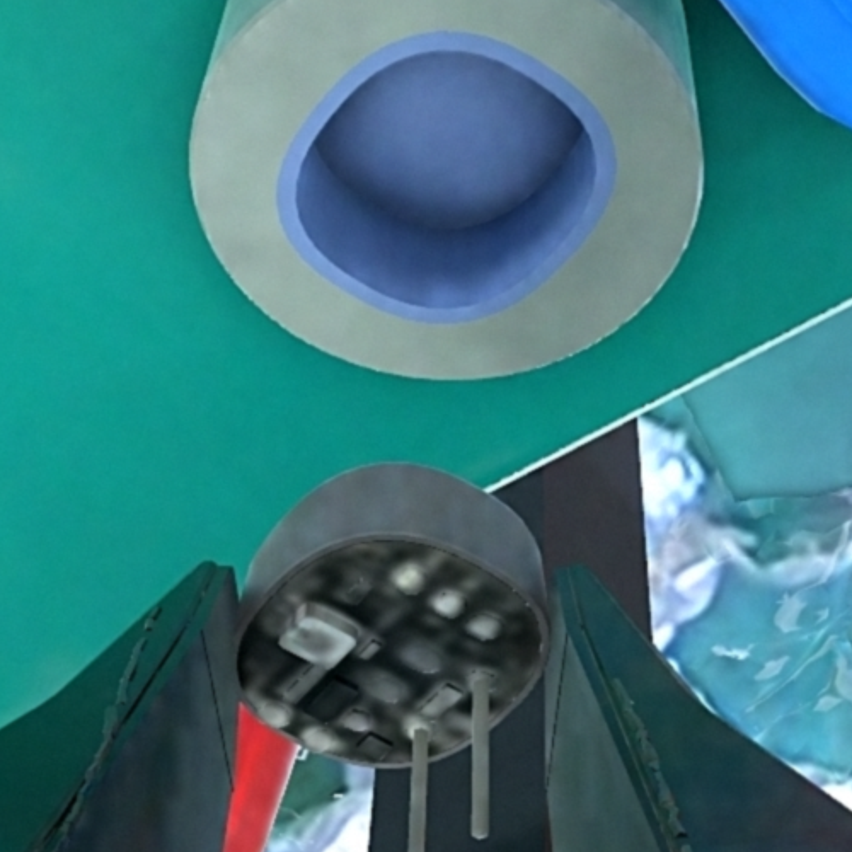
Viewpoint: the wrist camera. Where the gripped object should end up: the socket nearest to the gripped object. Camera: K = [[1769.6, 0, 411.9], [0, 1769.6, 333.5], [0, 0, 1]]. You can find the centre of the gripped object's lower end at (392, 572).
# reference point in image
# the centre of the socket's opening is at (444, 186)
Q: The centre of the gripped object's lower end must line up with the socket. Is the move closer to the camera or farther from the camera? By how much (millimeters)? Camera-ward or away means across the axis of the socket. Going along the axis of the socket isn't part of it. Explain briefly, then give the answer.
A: Leading end at (392, 572), socket at (444, 186)
Gap along the axis ≈ 33.1 mm
Pushed straight in, it lands at (413, 339)
Its miss has a component of 154.8 px farther from the camera
Scale that way ≈ 8.08 px/mm
Offset = 154.8 / 8.08 = 19.2 mm
Answer: closer, 19.2 mm

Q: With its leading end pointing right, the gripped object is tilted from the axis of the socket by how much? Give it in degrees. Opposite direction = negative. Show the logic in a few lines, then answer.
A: Leading end at (392, 572)
20 mm back along its center line: (381, 747)
If it were straight, that would be at (376, 754)
The difference has a component of 4.5 px right
At about 12.57 px/mm, that's 4.5 / 12.57 = 0.4 mm
Its tail end leans asin(0.4 / 20) = 1° that way, so its leading end points left
Answer: -1

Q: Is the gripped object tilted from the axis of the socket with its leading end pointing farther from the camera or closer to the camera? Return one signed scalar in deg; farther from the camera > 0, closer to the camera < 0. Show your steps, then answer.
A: If it were straight, the gripped object would be seen about 46° from end-on
It's seen about 44° from end-on
Its tail end leans 46 - 44 = 2° closer to the camera, so its leading end points farther from the camera
Answer: 2
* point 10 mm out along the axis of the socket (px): (439, 246)
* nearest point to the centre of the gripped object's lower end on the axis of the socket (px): (427, 411)
